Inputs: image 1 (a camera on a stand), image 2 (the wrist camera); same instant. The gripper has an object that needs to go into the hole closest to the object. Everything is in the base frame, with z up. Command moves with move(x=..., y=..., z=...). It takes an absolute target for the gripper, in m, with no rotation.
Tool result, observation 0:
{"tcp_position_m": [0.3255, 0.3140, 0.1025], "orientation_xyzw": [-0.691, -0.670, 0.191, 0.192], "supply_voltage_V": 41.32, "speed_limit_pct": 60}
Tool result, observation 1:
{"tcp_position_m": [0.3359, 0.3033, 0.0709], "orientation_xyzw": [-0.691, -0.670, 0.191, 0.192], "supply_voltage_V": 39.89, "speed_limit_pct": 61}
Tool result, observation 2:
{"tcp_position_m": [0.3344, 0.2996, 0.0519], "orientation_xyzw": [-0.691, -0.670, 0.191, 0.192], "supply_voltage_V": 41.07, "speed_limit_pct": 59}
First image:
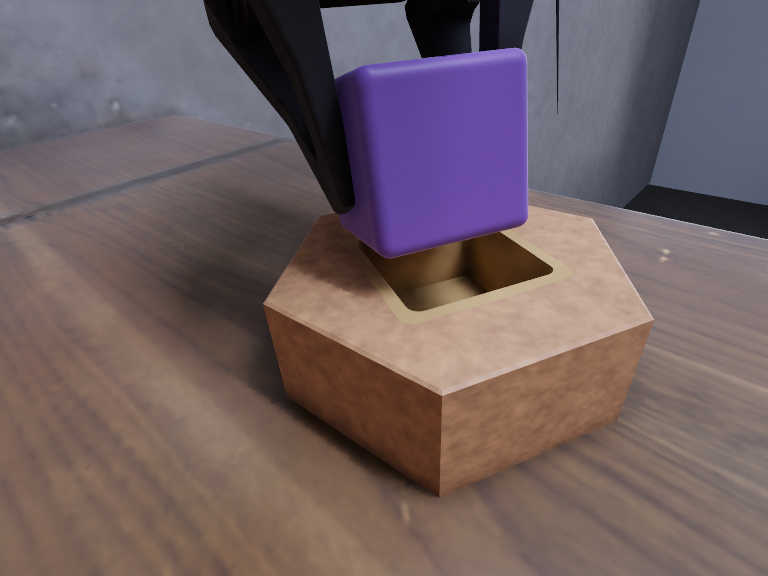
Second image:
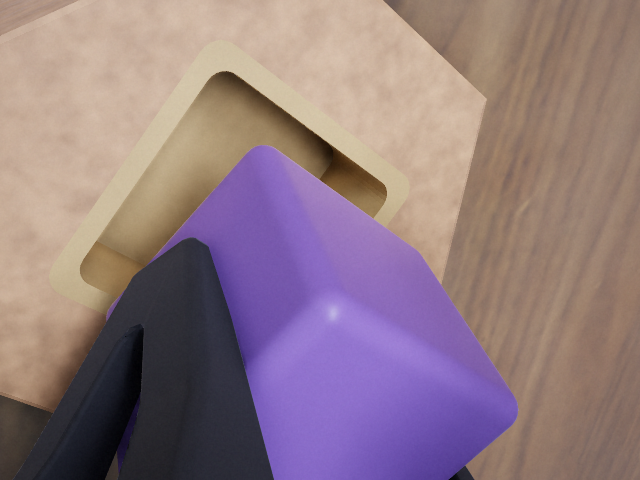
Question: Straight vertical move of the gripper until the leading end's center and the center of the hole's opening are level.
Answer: move(x=0.3344, y=0.2996, z=0.0438)
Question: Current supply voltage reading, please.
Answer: 41.07 V
